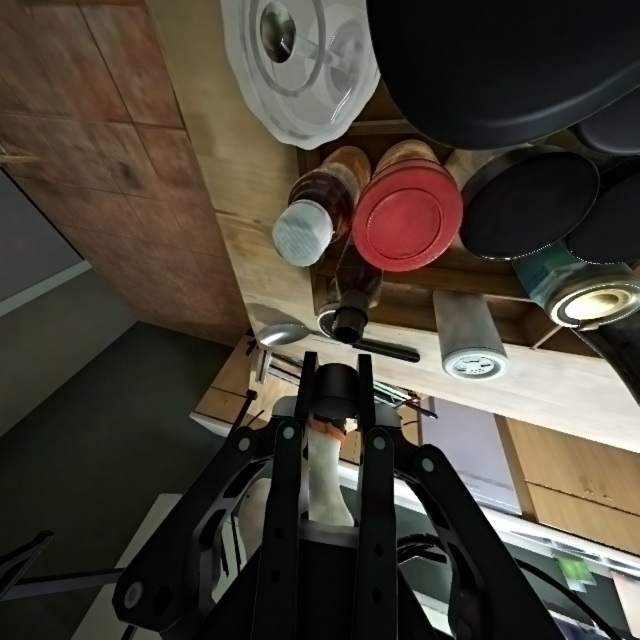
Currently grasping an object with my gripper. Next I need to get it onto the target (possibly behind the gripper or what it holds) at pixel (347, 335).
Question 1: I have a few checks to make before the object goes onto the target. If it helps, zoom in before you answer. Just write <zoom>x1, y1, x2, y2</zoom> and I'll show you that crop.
<zoom>270, 280, 400, 410</zoom>
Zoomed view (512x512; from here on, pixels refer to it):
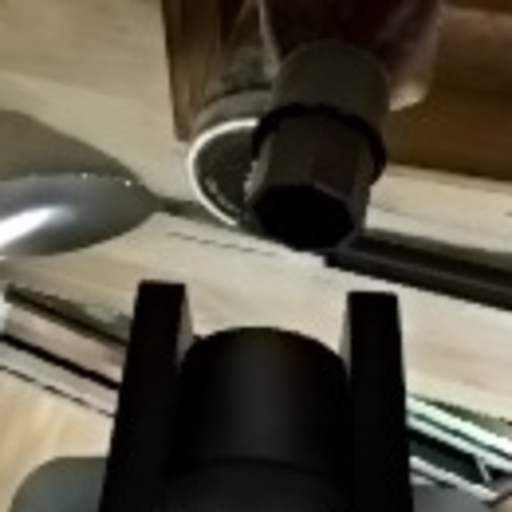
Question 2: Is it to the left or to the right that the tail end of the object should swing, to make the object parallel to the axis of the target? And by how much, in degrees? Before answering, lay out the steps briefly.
Leading end at (264, 376)
20 mm back along its center line: (256, 507)
If it were straight, that would be at (232, 507)
The difference has a component of 23.1 px to the right
At about 7.49 px/mm, that's 23.1 / 7.49 = 3.1 mm
Its tail end leans asin(3.1 / 20) = 9° that way, so its leading end points to the left
Answer: left, 9 deg
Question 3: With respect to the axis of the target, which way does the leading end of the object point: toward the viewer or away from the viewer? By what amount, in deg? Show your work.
If it were straight, the object would be seen about 63° from end-on
It's seen about 58° from end-on
Its tail end leans 63 - 58 = 5° toward the viewer, so its leading end points away from the viewer
Answer: away, 5 deg
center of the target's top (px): (303, 217)
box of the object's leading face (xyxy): [179, 326, 350, 420]
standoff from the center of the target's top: 32.2 mm
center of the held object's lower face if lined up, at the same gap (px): (265, 378)
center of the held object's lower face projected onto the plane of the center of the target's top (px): (302, 215)
